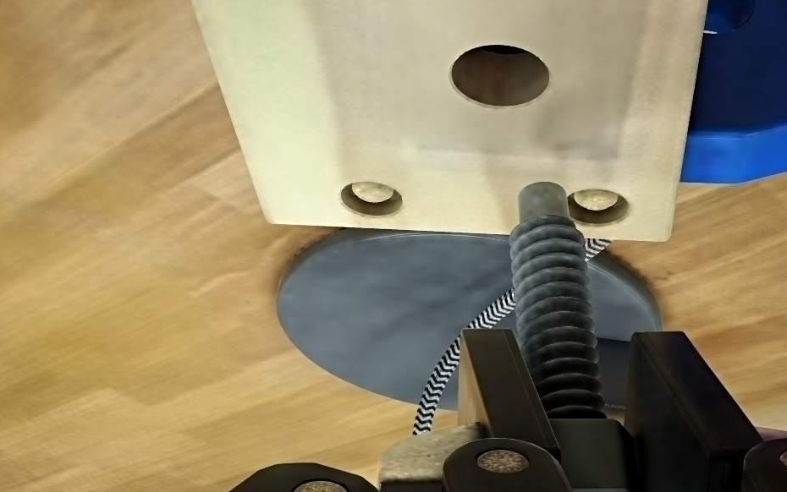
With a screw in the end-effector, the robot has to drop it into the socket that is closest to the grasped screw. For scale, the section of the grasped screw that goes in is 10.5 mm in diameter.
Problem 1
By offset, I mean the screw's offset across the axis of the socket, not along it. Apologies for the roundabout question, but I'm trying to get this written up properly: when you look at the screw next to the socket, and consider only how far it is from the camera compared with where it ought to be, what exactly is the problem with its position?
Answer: It's too far from the camera
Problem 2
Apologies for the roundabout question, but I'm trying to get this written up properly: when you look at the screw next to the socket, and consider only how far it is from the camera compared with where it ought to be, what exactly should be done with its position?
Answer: Move it closer to the camera
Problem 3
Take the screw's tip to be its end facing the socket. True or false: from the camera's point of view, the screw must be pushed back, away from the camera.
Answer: False
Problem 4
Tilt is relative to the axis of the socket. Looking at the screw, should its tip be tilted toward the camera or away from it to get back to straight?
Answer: toward
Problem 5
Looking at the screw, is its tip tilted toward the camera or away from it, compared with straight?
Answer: away
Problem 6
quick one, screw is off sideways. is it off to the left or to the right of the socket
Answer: to the right
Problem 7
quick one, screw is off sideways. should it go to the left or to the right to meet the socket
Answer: to the left
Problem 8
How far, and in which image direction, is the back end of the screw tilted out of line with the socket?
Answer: 8° to the right
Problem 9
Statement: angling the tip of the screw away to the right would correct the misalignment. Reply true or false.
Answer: true
